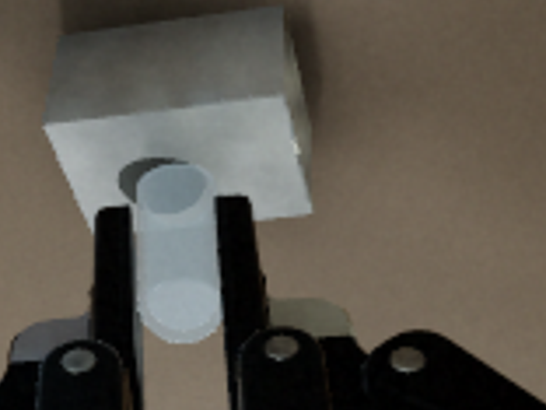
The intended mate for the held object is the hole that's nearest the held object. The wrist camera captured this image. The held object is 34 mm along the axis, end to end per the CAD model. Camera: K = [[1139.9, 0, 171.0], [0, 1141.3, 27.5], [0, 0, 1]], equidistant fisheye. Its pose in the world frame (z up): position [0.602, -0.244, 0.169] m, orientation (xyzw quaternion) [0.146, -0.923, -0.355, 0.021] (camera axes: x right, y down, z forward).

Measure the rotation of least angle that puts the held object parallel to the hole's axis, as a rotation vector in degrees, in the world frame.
[-15, 1, 0]
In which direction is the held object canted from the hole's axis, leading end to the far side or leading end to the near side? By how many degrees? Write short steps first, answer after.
If it were straight, the held object would be seen about 50° from end-on
It's seen about 36° from end-on
Its back end leans 50 - 36 = 14° to the near side, so its leading end points to the far side
Answer: far side, 14°
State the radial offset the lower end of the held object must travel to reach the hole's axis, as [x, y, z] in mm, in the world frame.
[2.8, 1.8, 0.0]
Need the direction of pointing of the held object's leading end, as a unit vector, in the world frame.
[0.01, 0.26, -0.97]
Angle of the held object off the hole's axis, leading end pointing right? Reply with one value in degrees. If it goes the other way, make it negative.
-4
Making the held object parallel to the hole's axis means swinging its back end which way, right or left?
left
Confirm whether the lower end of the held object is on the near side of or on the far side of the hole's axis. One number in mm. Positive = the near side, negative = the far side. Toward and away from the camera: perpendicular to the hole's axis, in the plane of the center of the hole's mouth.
+1.1
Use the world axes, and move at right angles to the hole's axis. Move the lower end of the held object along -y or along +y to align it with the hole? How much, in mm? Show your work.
Move right ≈ -3.1 mm, along [-0.97, -0.23, 0.00]
Move to the far side ≈ 1.1 mm, along [-0.23, 0.97, 0.00]
y: -3.1 × -0.23 + 1.1 × 0.97 = 1.8 mm
Answer: +y, 1.8 mm
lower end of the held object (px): [177, 194]
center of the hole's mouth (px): [161, 185]
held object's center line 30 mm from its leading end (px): [182, 296]
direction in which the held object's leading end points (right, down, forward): [-0.02, -0.46, 0.89]
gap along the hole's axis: 2.9 mm
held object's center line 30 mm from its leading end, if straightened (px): [167, 324]
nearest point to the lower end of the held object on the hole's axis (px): [160, 197]
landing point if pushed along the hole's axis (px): [178, 183]
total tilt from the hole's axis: 15°
